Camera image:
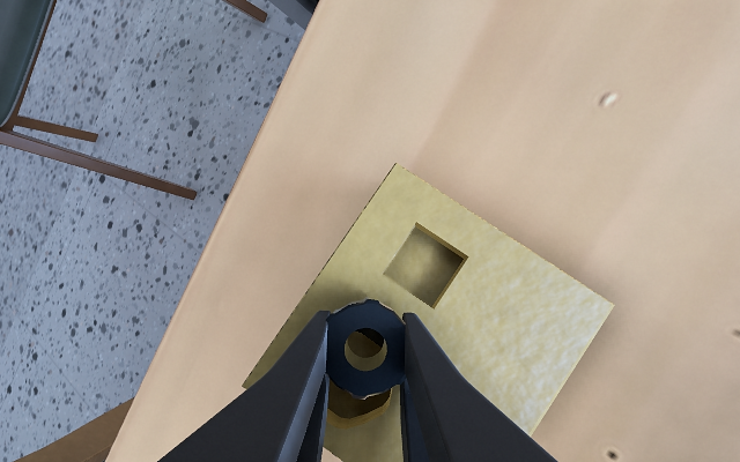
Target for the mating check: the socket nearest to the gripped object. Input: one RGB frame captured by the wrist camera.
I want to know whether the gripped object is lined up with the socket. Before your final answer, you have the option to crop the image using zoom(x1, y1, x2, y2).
zoom(210, 150, 520, 460)
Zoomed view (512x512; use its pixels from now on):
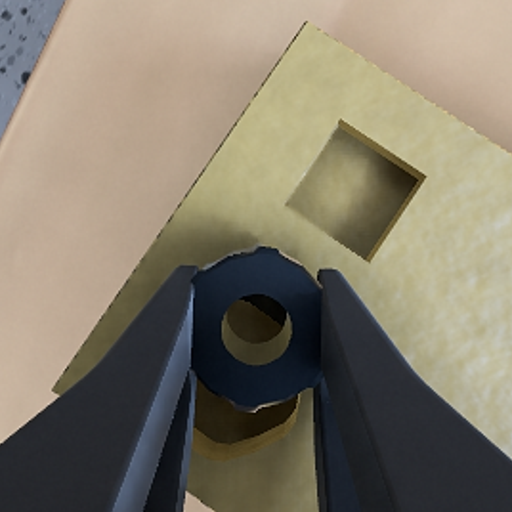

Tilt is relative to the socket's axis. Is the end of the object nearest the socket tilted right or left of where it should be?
left

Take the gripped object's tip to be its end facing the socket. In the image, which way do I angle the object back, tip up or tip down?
Tip down

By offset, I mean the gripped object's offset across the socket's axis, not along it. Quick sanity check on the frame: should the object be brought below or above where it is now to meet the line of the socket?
Below

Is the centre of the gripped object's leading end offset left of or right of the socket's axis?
Right
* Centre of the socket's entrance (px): (227, 379)
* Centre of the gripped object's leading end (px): (256, 312)
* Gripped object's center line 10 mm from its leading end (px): (256, 322)
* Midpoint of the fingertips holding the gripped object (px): (257, 297)
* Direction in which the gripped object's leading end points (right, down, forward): [-0.01, 0.08, 1.00]
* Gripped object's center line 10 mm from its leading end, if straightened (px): (252, 320)
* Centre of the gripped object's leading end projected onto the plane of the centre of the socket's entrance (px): (257, 310)
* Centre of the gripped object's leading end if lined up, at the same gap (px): (225, 381)
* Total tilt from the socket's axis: 4.1°
